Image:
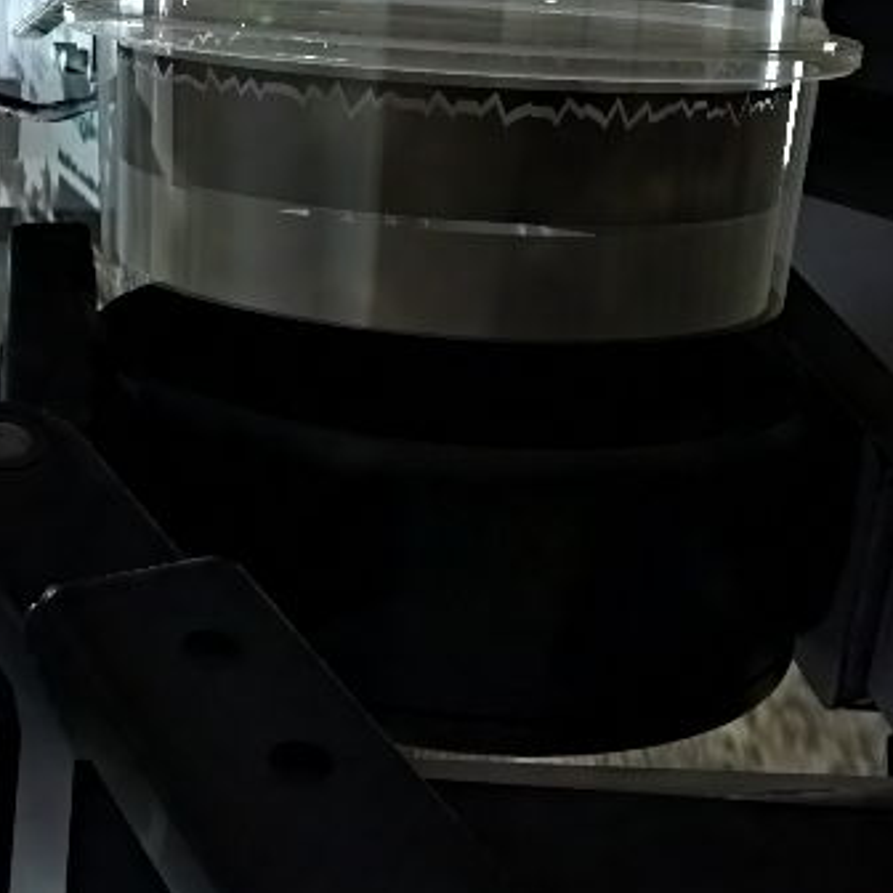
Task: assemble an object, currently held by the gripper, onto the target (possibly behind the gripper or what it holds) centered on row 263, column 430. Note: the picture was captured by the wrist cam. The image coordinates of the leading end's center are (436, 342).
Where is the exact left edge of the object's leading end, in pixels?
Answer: (92, 310)
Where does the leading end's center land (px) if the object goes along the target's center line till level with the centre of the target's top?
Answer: (442, 246)
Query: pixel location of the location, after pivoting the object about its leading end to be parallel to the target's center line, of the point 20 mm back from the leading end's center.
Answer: (420, 591)
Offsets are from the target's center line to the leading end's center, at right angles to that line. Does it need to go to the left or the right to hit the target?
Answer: left
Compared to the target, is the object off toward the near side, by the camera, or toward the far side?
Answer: Toward the far side, 7.8 mm.
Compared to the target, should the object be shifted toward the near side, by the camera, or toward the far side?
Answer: Toward the near side, 7.8 mm.
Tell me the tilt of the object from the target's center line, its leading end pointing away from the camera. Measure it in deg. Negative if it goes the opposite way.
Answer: -2
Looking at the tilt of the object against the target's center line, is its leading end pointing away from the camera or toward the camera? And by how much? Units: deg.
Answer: Toward, 2°
